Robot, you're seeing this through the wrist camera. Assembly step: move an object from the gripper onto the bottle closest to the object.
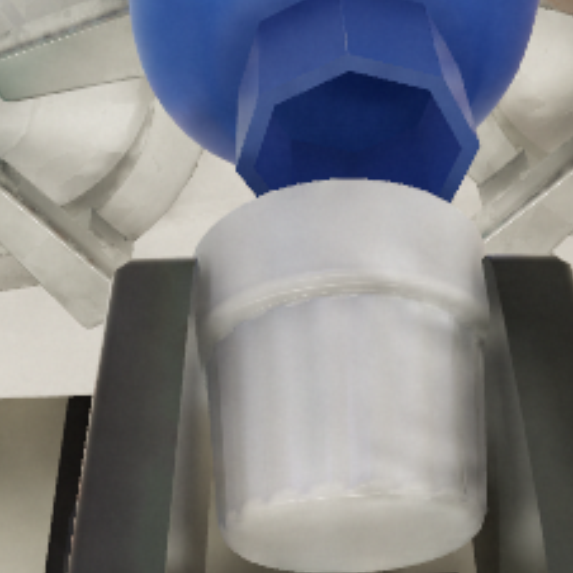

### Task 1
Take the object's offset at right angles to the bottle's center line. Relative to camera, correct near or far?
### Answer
Near
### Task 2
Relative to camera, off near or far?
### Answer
Far
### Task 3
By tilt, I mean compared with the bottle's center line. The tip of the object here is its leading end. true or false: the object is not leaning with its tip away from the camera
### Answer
true
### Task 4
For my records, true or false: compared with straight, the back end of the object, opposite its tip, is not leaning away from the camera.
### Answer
False
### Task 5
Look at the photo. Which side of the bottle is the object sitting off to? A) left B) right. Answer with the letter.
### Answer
A
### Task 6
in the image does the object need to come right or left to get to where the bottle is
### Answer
right
